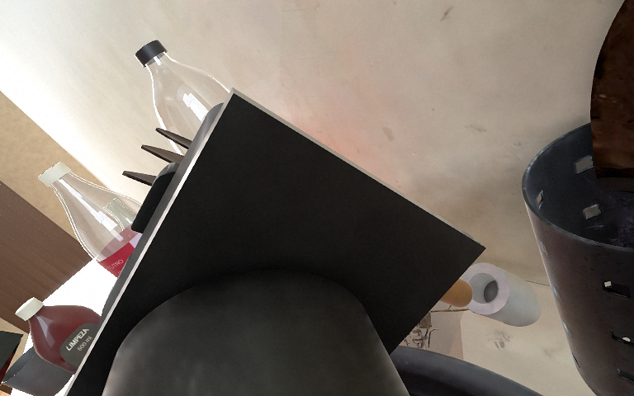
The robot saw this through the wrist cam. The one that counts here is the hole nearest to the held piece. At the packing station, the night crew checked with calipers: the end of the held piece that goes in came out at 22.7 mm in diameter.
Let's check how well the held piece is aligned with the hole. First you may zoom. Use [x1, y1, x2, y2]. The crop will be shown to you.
[420, 240, 540, 360]
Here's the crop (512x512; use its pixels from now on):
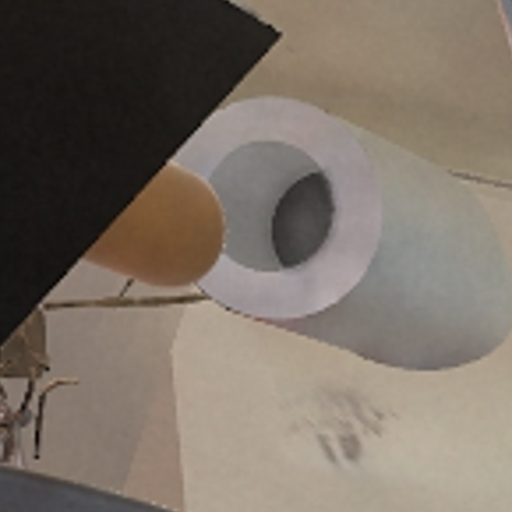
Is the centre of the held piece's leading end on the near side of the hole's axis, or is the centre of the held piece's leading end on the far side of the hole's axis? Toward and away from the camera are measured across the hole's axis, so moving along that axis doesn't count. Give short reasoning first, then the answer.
Leading end at (176, 231), hole at (266, 205)
Gap along the axis ≈ 33.5 mm
Pushed straight in, it lands at (272, 266)
Its miss has a component of 25.1 px to the near side
Scale that way ≈ 5.16 px/mm
Offset = 25.1 / 5.16 = 4.9 mm
Answer: near side
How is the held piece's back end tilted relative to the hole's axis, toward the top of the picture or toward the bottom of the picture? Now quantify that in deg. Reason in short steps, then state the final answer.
Leading end at (176, 231)
10 mm back along its center line: (144, 217)
If it were straight, that would be at (145, 220)
The difference has a component of 2.4 px toward the top of the picture
At about 5.58 px/mm, that's 2.4 / 5.58 = 0.4 mm
Its back end leans asin(0.4 / 10) = 2° that way, so its leading end points toward the bottom of the picture
Answer: 2° up
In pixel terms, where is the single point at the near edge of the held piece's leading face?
(227, 252)
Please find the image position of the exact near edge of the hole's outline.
(331, 229)
